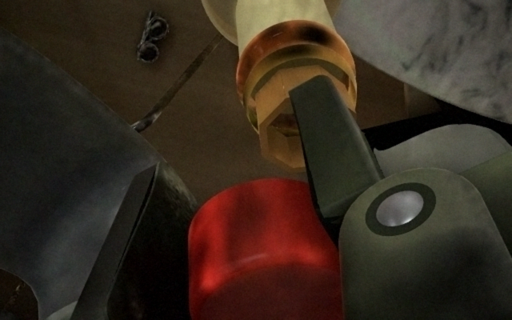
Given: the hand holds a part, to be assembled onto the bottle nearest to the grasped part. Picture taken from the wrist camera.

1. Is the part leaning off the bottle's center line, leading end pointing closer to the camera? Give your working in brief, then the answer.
If it were straight, the part would be seen about 49° from end-on
It's seen about 51° from end-on
Its back end leans 51 - 49 = 2° farther from the camera, so its leading end points closer to the camera
Answer: Yes
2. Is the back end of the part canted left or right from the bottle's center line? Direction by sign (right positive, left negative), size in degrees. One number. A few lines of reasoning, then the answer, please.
Leading end at (267, 234)
10 mm back along its center line: (276, 290)
If it were straight, that would be at (274, 289)
The difference has a component of 1.9 px right
At about 7.15 px/mm, that's 1.9 / 7.15 = 0.3 mm
Its back end leans asin(0.3 / 10) = 2° that way, so its leading end points left
Answer: 2
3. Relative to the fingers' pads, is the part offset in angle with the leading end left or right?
Right
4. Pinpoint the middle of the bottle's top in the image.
(308, 135)
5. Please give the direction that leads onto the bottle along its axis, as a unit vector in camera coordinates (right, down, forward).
[-0.07, -0.65, 0.76]
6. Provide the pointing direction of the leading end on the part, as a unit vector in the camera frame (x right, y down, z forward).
[-0.11, -0.66, 0.74]
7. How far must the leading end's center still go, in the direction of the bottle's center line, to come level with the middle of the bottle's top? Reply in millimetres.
23.0 mm
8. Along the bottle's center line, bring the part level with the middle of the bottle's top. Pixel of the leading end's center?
(256, 142)
